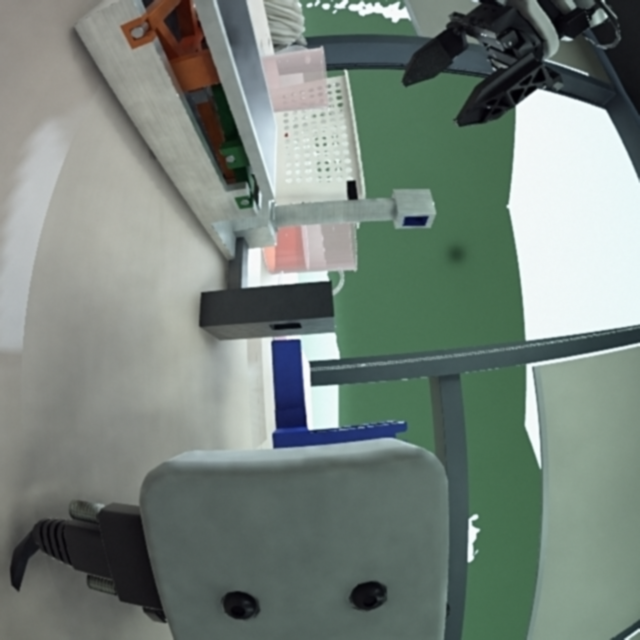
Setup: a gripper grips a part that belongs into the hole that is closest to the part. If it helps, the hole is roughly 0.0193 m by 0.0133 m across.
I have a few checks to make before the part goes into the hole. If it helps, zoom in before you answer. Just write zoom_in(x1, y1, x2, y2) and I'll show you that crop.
zoom_in(210, 300, 360, 450)
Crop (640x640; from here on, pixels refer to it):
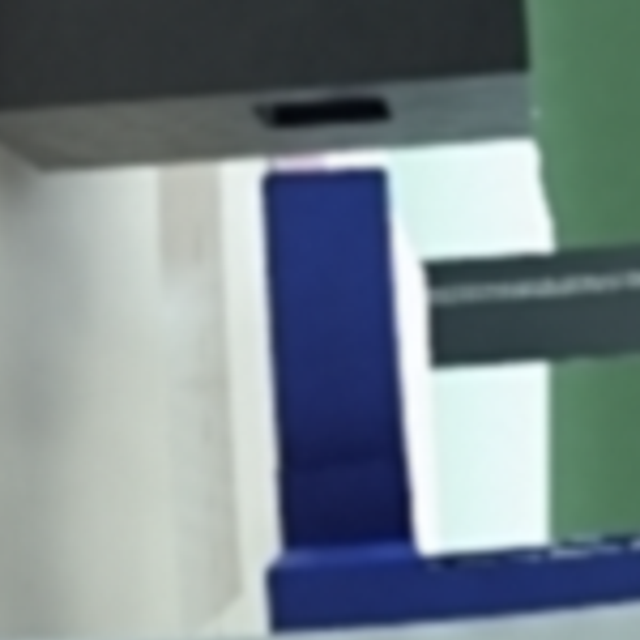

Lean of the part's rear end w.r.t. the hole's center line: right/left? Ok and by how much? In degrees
Right, 1°

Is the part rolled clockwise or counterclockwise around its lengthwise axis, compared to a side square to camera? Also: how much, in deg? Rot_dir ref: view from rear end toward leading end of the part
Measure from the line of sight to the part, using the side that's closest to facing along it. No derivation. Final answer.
Counterclockwise, 1°

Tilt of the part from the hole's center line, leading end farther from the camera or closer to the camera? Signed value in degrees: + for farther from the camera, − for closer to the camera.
-1

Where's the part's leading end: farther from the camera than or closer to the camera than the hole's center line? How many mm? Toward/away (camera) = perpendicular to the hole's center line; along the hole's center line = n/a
Unclear from this view: somewhere between 8.0 mm closer and 2.0 mm farther. A closer look or another angle would help.

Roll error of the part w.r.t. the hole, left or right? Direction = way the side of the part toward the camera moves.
Right
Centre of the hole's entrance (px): x=323, y=113
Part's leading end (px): x=324, y=175
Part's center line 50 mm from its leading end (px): x=348, y=527
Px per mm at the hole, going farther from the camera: 1.9
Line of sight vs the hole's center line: 74°
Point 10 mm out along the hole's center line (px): x=325, y=180
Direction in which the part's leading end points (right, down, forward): [-0.08, -0.96, 0.26]
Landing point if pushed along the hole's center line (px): x=322, y=113
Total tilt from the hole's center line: 2°
